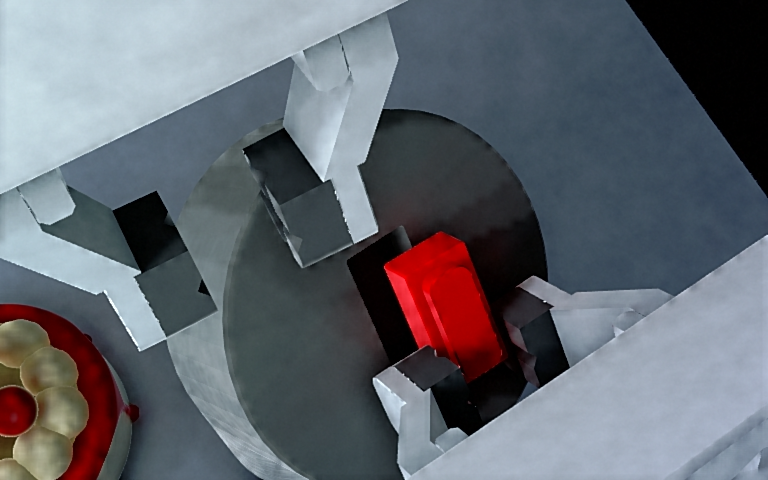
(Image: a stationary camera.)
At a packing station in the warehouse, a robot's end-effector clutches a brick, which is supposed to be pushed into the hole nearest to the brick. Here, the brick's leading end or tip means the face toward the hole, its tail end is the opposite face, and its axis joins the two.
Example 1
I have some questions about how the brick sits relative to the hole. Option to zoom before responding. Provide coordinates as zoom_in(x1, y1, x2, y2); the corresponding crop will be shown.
zoom_in(250, 150, 530, 430)
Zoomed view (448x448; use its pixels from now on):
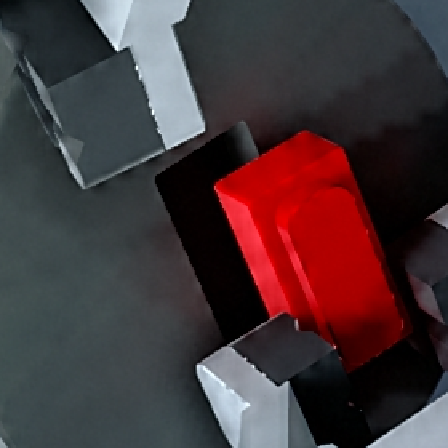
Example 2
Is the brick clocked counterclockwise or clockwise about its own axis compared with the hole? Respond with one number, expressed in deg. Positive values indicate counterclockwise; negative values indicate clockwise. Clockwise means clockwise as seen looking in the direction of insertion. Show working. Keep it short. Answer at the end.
Across its leading end, its midline runs from [253, 277] to [344, 221]
Matched to the hole, that would run from [252, 276] to [344, 222]
So it's rolled about 1° counterclockwise
Final answer: 1
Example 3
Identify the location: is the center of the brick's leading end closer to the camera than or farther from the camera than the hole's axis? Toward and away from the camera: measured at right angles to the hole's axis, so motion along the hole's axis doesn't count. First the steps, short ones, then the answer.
Leading end at [299, 249], hole at [241, 246]
Gap along the axis ≈ 2.7 mm
Pushed straight in, it lands at [288, 247]
Its miss has a component of 45.3 px farther from the camera
Scale that way ≈ 5.72 px/mm
Offset = 45.3 / 5.72 = 7.9 mm
Final answer: farther
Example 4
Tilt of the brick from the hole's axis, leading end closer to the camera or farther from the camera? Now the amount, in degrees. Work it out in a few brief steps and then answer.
Leading end at [299, 249]
10 mm back along its center line: [333, 268]
If it were straight, that would be at [340, 258]
The difference has a component of 4.7 px closer to the camera
At about 5.75 px/mm, that's 4.7 / 5.75 = 0.8 mm
Its tail end leans asin(0.8 / 10) = 5° that way, so its leading end points farther from the camera
Final answer: farther, 5 degrees
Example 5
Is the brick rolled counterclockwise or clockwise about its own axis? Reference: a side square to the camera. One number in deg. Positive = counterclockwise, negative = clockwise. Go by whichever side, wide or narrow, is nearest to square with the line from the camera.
-33
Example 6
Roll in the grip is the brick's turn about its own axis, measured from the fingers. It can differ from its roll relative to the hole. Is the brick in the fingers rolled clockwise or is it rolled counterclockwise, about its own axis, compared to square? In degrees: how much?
clockwise, 1 degree
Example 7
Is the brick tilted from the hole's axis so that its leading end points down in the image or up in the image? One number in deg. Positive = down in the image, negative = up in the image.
-9
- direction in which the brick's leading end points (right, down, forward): [-0.43, -0.22, 0.88]
